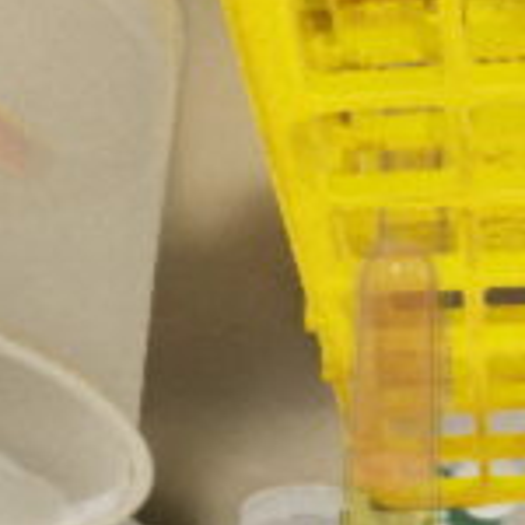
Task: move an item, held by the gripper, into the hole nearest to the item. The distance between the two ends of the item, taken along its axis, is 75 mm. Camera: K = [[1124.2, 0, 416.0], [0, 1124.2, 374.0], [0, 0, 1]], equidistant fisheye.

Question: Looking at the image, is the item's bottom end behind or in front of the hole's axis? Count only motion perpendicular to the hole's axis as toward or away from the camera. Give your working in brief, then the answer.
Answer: Leading end at [399, 244], hole at [400, 247]
Gap along the axis ≈ 1.6 mm
Pushed straight in, it lands at [399, 235]
Its miss has a component of 11.4 px toward the viewer
Scale that way ≈ 4.15 px/mm
Offset = 11.4 / 4.15 = 2.7 mm
So: In front

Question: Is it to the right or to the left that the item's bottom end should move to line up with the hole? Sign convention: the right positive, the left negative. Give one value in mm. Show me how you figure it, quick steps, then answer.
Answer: Leading end at [399, 244], hole at [400, 247]
Gap along the axis ≈ 1.6 mm
Pushed straight in, it lands at [399, 235]
Its miss has a component of 0.5 px to the left
Scale that way ≈ 6.93 px/mm
Offset = 0.5 / 6.93 = 0.1 mm
So: 0.1

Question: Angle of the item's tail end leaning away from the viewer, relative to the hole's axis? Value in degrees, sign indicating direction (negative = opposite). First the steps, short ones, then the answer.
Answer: If it were straight, the item would be seen about 53° from end-on
It's seen about 51° from end-on
Its tail end leans 53 - 51 = 2° toward the viewer, so its leading end points away from the viewer
So: -2
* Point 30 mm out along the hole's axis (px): [399, 431]
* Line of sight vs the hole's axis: 53°
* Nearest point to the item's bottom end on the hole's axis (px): [400, 256]
